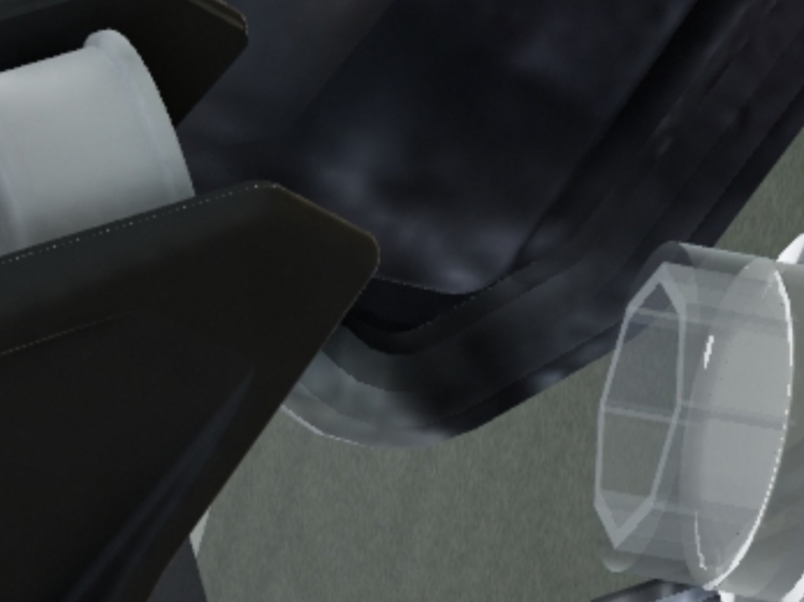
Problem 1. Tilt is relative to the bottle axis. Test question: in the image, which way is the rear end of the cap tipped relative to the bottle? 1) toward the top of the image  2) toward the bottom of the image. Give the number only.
2

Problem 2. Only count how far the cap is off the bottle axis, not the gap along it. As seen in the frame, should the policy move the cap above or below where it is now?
Below

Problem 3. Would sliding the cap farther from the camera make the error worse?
No
